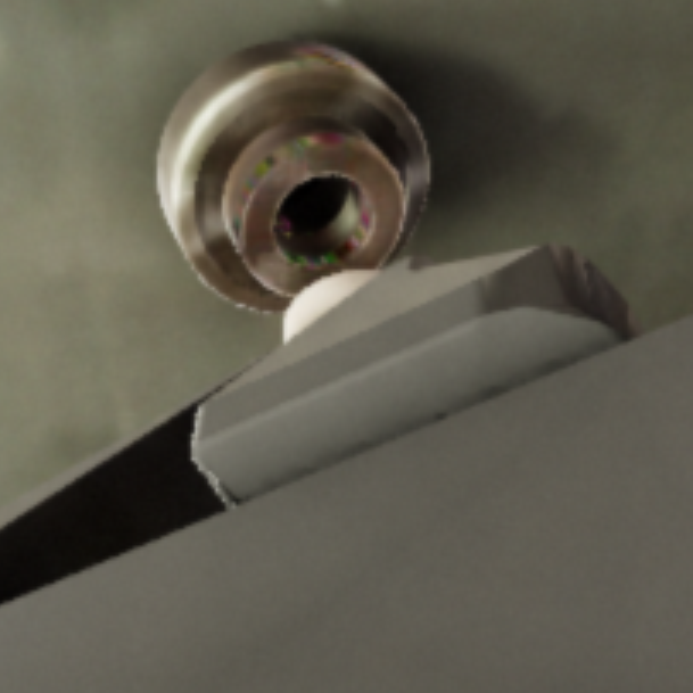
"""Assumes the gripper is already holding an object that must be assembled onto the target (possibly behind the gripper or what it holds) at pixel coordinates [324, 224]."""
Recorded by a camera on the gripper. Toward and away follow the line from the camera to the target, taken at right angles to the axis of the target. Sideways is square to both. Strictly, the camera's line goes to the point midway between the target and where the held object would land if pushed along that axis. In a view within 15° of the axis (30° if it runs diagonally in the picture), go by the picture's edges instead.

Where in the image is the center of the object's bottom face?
[356, 317]

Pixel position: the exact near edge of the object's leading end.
[321, 272]

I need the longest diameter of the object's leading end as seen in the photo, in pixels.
149 px

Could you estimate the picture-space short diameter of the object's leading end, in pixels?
102 px

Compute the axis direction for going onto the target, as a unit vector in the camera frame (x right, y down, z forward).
[-0.26, -0.52, 0.81]

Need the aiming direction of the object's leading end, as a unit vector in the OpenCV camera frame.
[-0.07, -0.73, 0.68]

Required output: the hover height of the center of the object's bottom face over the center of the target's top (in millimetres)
5 mm

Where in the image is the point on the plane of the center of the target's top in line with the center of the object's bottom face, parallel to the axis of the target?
[341, 294]

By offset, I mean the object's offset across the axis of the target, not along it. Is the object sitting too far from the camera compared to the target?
Yes

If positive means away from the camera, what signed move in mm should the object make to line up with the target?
-9 mm

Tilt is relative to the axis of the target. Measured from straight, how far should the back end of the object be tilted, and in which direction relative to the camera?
7°, toward the camera

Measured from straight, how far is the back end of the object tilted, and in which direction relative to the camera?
7°, away from the camera

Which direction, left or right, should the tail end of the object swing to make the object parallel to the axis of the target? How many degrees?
right, 16 degrees

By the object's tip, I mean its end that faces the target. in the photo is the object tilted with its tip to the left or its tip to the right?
right
